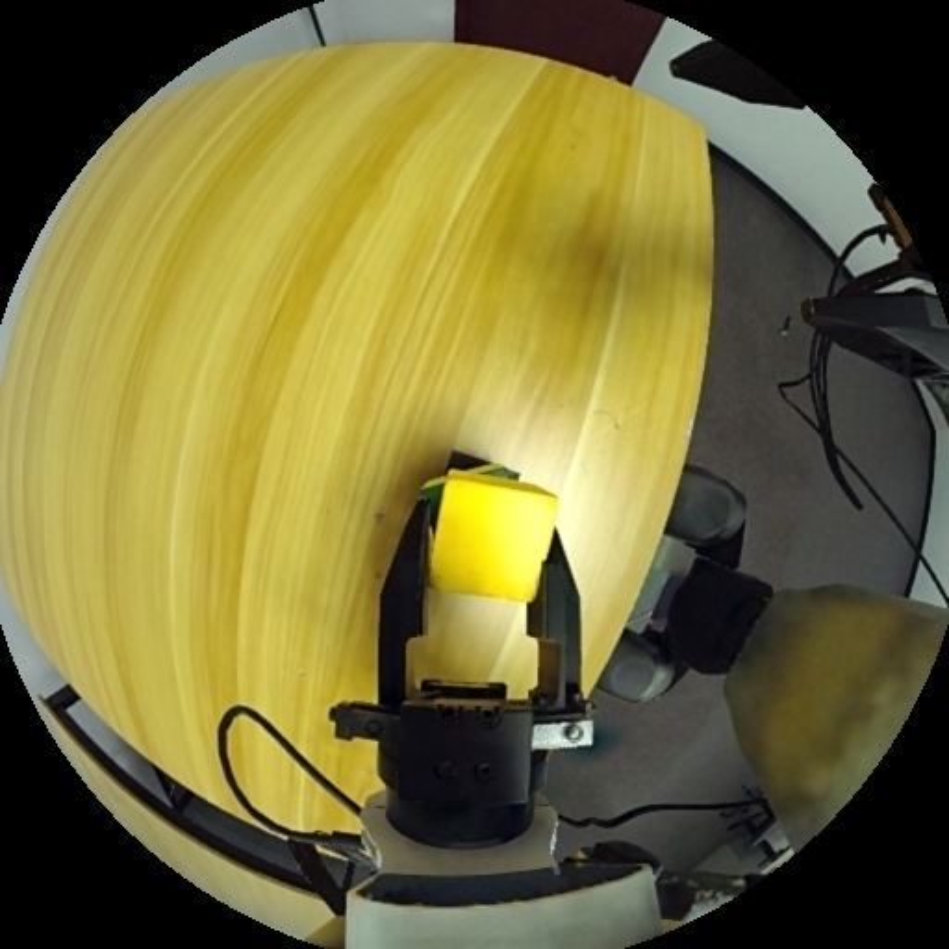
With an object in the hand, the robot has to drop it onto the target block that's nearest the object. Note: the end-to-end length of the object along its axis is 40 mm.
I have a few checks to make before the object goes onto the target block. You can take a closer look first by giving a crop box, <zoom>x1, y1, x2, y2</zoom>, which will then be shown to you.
<zoom>370, 330, 620, 580</zoom>
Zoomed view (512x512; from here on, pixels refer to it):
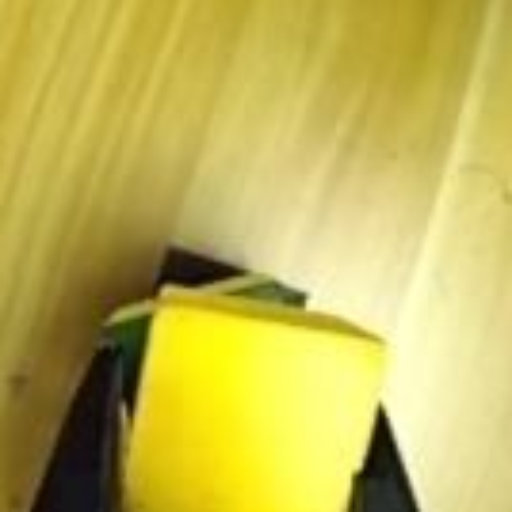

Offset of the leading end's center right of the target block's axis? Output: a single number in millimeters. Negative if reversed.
4.2

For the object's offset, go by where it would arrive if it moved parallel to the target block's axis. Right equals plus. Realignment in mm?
-4.2 mm

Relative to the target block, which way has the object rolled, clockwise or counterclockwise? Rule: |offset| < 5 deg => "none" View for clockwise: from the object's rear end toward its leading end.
clockwise

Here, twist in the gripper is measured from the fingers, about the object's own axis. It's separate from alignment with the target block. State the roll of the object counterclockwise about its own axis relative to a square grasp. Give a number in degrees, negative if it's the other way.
-7

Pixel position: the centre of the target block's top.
[215, 390]

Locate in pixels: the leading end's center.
[234, 387]

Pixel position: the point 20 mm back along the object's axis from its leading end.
[242, 409]

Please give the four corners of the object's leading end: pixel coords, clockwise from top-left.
[164, 282], [338, 315], [300, 485], [131, 457]

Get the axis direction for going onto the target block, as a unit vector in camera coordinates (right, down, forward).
[-0.04, -0.06, 1.00]

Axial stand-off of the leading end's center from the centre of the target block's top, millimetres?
Can't tell exactly when looking along the axis: roughly 0 to 5 mm. A look from the side would settle it.

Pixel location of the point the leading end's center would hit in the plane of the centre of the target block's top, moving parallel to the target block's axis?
[234, 387]
